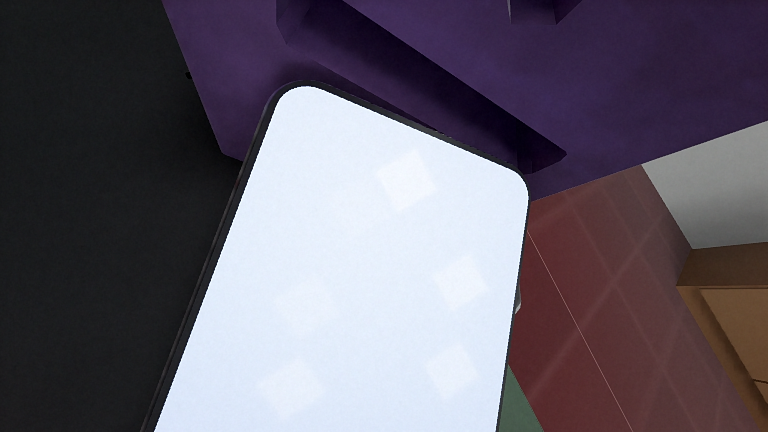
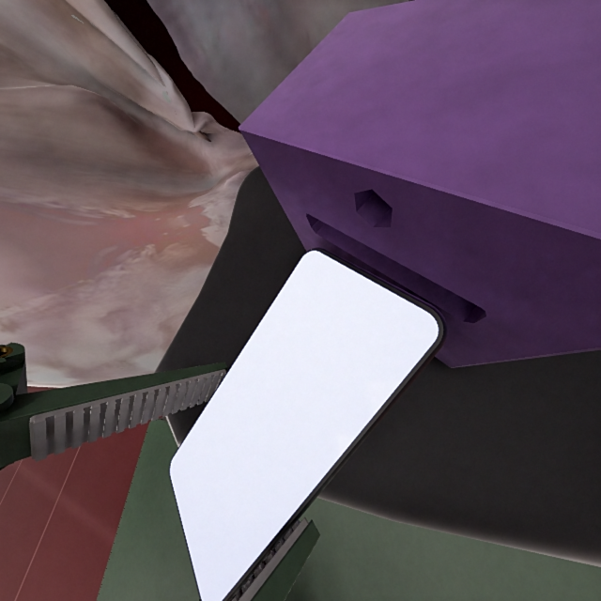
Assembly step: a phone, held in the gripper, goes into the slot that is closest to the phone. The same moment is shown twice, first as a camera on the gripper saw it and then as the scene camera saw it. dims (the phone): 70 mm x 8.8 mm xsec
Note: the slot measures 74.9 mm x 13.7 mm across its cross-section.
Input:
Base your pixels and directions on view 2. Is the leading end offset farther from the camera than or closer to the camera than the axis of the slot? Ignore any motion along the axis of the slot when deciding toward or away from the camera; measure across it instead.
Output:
Farther

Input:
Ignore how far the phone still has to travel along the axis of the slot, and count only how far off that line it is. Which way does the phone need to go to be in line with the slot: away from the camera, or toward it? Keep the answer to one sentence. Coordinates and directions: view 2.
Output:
It needs to go toward the camera.

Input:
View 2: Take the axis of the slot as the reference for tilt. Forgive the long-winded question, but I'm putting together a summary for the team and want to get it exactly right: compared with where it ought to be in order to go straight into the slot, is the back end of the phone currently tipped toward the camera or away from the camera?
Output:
Away

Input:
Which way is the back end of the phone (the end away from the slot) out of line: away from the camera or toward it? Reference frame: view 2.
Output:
Away from the camera

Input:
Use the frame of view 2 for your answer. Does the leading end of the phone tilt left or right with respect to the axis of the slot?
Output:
Left

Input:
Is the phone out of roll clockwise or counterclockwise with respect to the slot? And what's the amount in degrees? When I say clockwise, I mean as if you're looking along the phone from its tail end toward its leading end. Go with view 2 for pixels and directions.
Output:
Counterclockwise, 5 degrees
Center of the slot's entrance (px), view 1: [440, 103]
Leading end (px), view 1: [422, 131]
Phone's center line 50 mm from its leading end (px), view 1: [374, 332]
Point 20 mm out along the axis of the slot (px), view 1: [430, 173]
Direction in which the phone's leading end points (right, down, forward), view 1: [0.24, -0.95, 0.17]
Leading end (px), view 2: [369, 273]
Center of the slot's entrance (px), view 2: [373, 259]
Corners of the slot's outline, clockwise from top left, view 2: [304, 211], [491, 313], [469, 325], [312, 231]
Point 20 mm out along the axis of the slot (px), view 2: [338, 297]
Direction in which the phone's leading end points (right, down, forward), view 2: [0.55, -0.82, -0.14]
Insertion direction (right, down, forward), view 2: [0.68, -0.73, 0.03]
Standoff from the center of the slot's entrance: 2.8 mm
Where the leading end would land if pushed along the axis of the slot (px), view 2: [374, 268]
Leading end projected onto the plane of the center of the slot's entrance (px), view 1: [423, 123]
